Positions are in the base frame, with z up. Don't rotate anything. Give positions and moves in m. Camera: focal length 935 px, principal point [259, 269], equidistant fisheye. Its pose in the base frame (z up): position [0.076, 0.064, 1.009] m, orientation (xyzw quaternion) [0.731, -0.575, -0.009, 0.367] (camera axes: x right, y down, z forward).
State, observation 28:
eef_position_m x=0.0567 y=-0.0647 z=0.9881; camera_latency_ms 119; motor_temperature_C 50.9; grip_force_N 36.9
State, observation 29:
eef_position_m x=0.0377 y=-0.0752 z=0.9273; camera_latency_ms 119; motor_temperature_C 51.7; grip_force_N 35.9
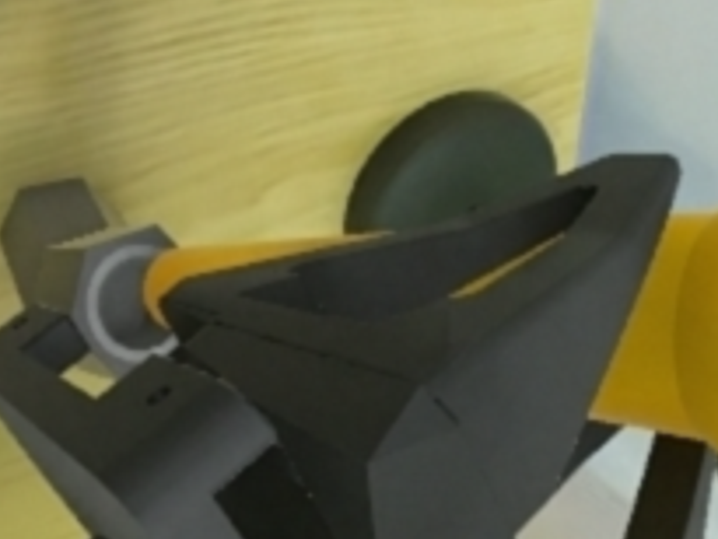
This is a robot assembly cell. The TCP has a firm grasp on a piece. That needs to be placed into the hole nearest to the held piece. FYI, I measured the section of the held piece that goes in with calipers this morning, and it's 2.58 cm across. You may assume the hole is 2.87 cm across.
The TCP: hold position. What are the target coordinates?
x=0.0377 y=-0.0752 z=0.9273
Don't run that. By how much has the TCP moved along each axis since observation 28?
x=-0.0190 y=-0.0105 z=-0.0608
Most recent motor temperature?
51.7 C
